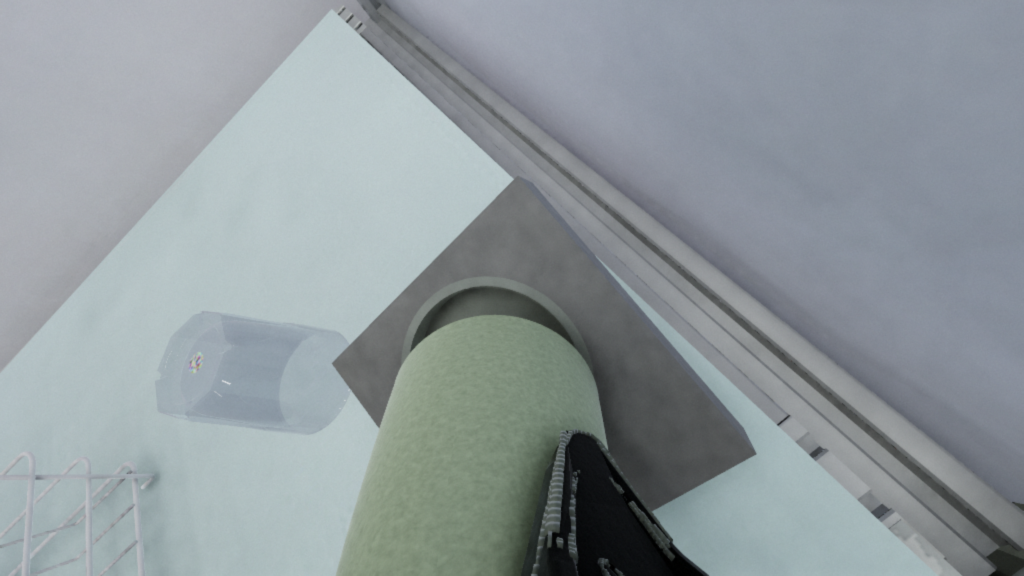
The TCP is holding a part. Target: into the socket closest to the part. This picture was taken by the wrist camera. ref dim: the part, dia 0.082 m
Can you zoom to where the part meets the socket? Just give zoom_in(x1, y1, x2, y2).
zoom_in(330, 136, 770, 576)
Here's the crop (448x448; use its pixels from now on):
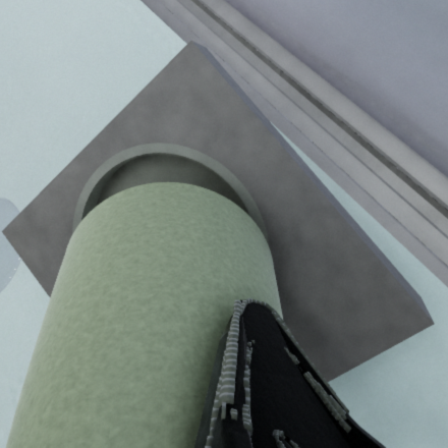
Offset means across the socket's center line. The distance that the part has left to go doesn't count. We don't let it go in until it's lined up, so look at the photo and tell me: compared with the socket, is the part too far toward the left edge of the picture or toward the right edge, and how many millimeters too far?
Toward the right edge, 8.7 mm
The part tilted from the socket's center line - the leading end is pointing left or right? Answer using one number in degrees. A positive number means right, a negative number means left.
-18
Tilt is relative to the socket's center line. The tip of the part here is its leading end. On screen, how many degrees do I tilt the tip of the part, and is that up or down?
9°, down
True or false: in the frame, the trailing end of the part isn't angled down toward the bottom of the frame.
False
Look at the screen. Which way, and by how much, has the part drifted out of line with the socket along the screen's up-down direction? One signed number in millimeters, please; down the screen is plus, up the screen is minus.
+6.4 mm
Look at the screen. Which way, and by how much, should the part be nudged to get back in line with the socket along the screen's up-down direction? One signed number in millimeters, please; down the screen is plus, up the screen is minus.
-6.4 mm
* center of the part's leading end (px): [168, 280]
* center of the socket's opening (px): [163, 247]
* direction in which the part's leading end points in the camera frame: [0.00, -0.28, 0.96]
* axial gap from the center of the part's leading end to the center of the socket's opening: 16.3 mm
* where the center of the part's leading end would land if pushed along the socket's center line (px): [182, 264]
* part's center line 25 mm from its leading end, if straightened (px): [141, 310]
